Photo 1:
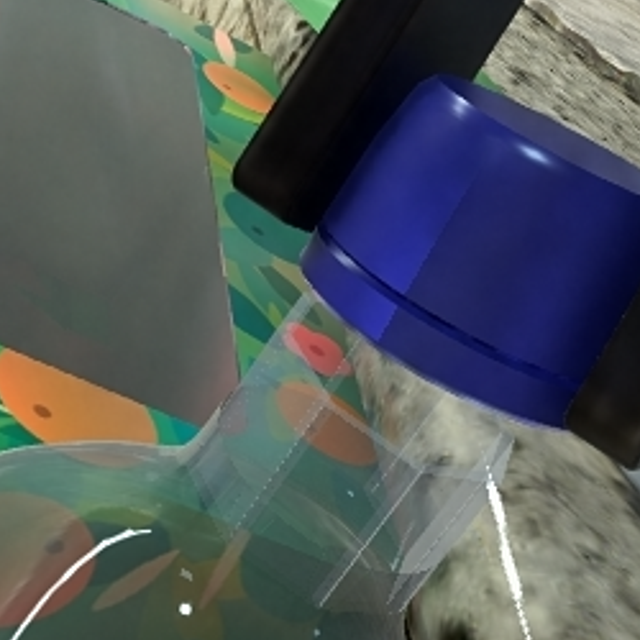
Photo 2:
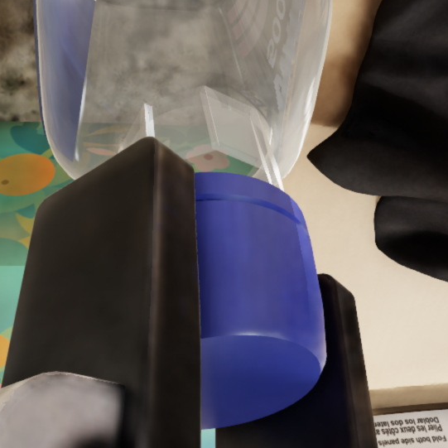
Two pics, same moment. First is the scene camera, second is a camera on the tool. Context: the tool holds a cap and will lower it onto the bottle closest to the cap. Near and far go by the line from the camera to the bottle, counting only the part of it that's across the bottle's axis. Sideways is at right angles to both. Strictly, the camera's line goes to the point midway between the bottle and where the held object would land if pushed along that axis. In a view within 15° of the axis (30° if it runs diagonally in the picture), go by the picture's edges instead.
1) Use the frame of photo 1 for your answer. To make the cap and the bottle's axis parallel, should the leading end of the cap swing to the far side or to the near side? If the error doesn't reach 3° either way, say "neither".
far side

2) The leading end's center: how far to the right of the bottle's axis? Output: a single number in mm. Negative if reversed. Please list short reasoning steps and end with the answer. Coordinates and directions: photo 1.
Leading end at (448, 344), bottle at (400, 384)
Gap along the axis ≈ 5.3 mm
Pushed straight on, it lands at (417, 387)
Its miss has a component of 15.4 px right
Scale that way ≈ 10.91 px/mm
Offset = 15.4 / 10.91 = 1.4 mm
Answer: 1.4

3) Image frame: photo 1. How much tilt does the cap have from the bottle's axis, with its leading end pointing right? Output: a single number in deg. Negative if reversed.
7

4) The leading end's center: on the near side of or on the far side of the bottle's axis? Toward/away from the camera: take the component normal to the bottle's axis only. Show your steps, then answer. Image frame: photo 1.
Photo 1: leading end at (448, 344), bottle at (400, 384)
Photo 2: leading end at (194, 243), bottle at (205, 215)
Let g be the gap along the axis, d the offset away from photo 1's camera, and s the offset to the right in photo 1
s ≈ 1.4 mm
In photo 1 it looks 5.6 mm out along the axis: 0.91 g + 0.42 d = 5.6
In photo 2 it looks -2.3 mm across the axis (right is positive): -0.67 d - 0.74 s = -2.3
Solving: g = 5.3 mm, d = 1.9 mm
Answer: far side
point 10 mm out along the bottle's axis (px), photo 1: (459, 303)
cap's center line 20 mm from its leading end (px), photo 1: (553, 154)
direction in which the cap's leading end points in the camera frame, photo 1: [-0.45, 0.87, 0.20]
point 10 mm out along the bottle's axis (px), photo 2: (213, 261)
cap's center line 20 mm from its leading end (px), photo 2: (214, 376)
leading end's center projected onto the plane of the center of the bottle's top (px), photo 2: (191, 220)

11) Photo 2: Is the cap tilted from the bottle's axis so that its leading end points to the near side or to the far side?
near side
